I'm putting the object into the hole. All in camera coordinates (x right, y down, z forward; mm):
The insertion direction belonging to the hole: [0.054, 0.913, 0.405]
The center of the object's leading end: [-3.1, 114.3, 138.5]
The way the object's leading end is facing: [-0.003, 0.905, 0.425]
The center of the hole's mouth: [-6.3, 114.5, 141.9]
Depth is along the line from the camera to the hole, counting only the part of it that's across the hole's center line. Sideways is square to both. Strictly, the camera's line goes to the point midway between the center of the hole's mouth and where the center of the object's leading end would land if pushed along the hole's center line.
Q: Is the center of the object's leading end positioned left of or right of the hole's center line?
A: right
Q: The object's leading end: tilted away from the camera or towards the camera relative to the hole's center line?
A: away
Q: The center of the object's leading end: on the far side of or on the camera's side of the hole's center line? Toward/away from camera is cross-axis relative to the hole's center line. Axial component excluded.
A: camera's side
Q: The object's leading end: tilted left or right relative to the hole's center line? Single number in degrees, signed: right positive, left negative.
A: -3
